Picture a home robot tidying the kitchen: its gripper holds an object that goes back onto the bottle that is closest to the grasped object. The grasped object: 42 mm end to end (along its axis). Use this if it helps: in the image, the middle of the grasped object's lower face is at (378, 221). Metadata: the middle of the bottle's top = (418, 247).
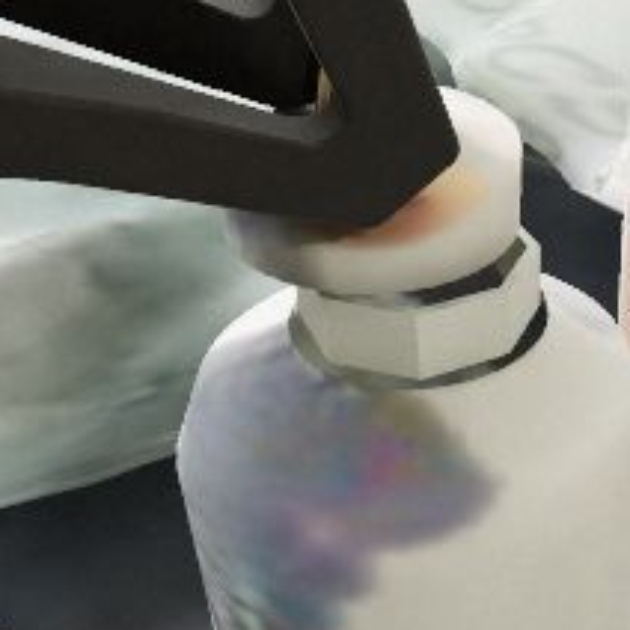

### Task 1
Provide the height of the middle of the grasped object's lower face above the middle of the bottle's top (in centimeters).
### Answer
0.18 cm
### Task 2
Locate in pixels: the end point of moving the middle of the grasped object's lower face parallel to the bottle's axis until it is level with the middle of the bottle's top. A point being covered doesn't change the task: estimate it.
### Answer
(379, 233)
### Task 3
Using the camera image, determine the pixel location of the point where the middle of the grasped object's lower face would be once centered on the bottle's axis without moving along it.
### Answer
(418, 236)
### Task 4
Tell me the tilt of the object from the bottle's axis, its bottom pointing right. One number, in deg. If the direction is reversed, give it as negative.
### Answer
-1
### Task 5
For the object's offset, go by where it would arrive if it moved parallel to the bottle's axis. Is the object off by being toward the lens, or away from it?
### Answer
Away from the lens, 4.2 mm.
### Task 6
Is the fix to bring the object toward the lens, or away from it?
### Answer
Toward the lens, 4.2 mm.
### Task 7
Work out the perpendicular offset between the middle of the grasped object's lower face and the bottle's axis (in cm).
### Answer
0.65 cm
